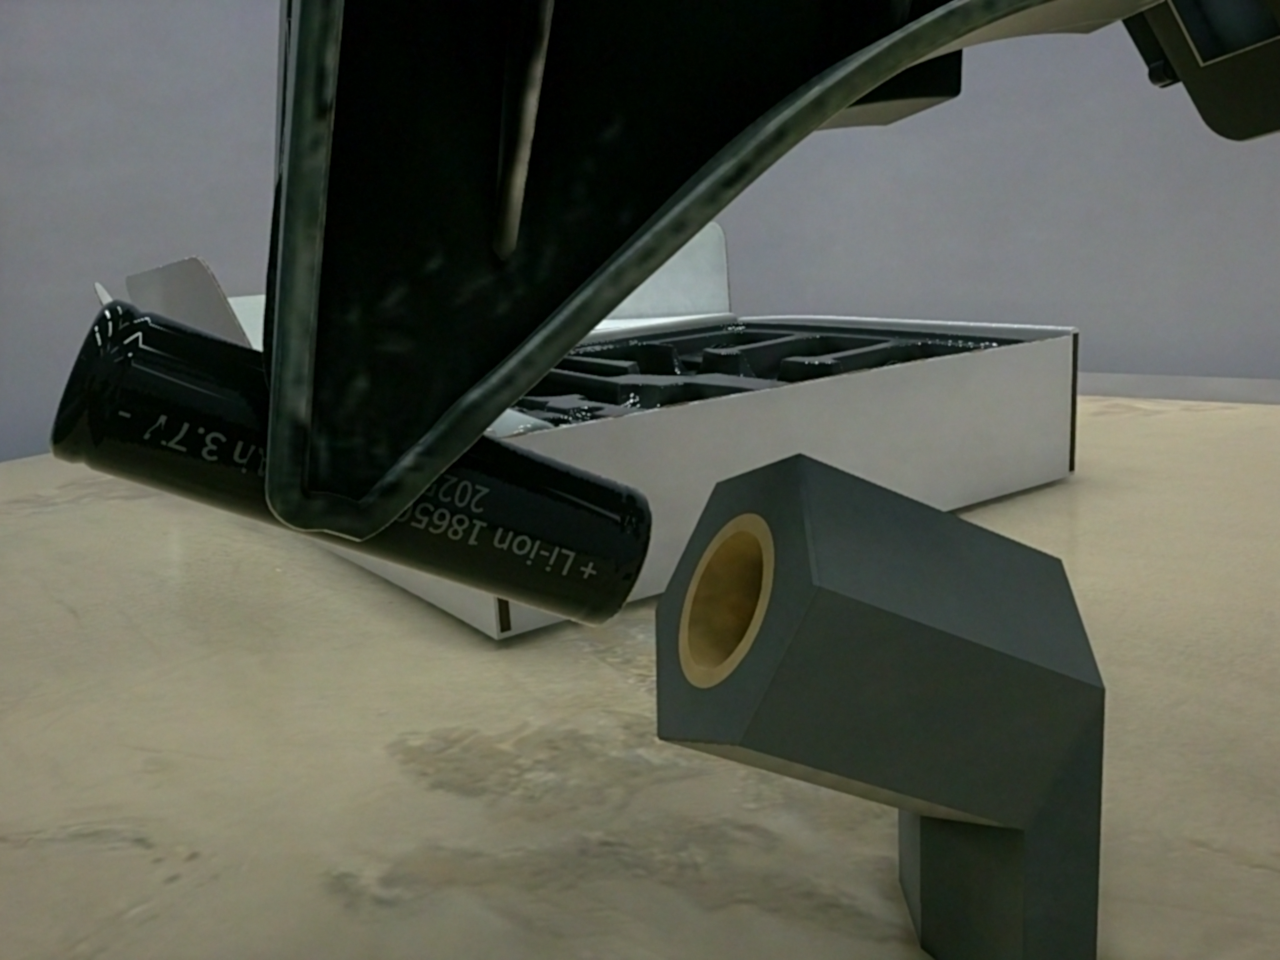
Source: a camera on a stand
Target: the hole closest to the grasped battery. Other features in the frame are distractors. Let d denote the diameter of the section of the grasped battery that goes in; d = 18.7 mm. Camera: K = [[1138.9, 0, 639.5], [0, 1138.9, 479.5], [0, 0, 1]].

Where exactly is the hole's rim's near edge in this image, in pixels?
(756, 610)

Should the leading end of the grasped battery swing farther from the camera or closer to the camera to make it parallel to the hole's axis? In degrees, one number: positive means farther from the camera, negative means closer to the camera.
-1

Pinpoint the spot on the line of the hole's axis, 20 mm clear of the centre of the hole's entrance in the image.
(595, 555)

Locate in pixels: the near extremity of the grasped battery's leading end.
(650, 569)

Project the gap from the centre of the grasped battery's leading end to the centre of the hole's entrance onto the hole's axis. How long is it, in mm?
18.4 mm

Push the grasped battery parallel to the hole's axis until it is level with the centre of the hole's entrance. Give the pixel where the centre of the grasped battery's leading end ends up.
(746, 602)

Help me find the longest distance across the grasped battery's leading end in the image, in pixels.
143 px

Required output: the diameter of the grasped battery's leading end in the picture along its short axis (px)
52 px

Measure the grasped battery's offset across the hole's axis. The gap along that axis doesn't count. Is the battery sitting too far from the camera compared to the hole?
No

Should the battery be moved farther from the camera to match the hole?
Yes

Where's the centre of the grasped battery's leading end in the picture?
(624, 560)

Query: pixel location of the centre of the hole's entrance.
(723, 599)

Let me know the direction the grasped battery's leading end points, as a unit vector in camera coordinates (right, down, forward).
[0.87, 0.33, 0.35]

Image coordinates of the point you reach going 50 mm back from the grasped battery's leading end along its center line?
(234, 423)
